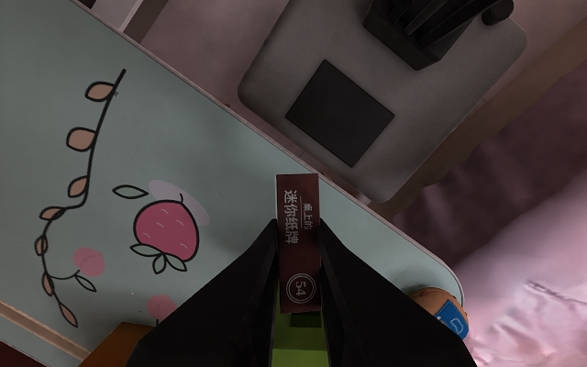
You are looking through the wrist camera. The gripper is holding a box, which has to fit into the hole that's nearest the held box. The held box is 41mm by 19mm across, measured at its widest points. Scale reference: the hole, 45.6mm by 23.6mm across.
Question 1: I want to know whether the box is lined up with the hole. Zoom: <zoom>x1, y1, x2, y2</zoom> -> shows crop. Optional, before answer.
<zoom>190, 77, 480, 367</zoom>
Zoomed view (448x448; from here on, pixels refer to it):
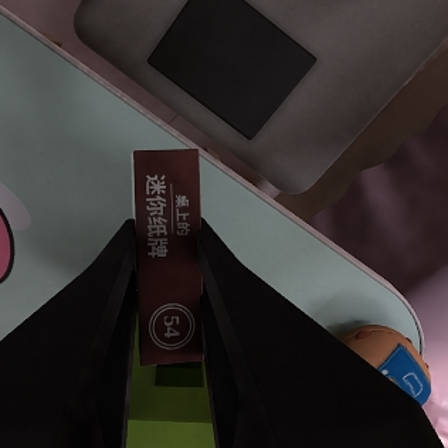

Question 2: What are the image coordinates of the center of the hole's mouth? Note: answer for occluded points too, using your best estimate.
[174, 342]

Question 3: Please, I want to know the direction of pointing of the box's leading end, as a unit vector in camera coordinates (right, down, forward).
[0.03, 1.00, 0.01]

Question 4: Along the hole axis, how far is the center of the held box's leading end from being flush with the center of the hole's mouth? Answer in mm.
28.4 mm

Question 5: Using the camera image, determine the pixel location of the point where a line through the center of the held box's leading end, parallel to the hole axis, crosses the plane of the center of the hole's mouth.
[168, 397]

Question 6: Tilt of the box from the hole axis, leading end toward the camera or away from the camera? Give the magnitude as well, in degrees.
toward, 14 deg

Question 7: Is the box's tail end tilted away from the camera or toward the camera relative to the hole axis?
away

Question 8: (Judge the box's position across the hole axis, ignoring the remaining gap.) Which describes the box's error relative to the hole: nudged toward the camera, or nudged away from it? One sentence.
It's nudged toward the camera.

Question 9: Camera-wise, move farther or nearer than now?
Farther

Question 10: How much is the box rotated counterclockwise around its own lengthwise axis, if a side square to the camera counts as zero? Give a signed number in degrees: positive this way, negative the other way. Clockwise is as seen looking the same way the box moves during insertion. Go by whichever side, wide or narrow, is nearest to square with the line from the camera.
+6

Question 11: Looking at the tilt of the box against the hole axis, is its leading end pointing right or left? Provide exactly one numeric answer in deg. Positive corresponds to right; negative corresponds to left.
-1

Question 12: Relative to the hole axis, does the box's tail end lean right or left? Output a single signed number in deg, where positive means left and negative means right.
-1

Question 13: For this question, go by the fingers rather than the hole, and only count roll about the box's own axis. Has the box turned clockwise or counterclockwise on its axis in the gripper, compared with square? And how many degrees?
counterclockwise, 7 deg

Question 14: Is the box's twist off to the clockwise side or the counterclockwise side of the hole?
counterclockwise

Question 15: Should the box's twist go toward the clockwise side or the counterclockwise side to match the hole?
clockwise
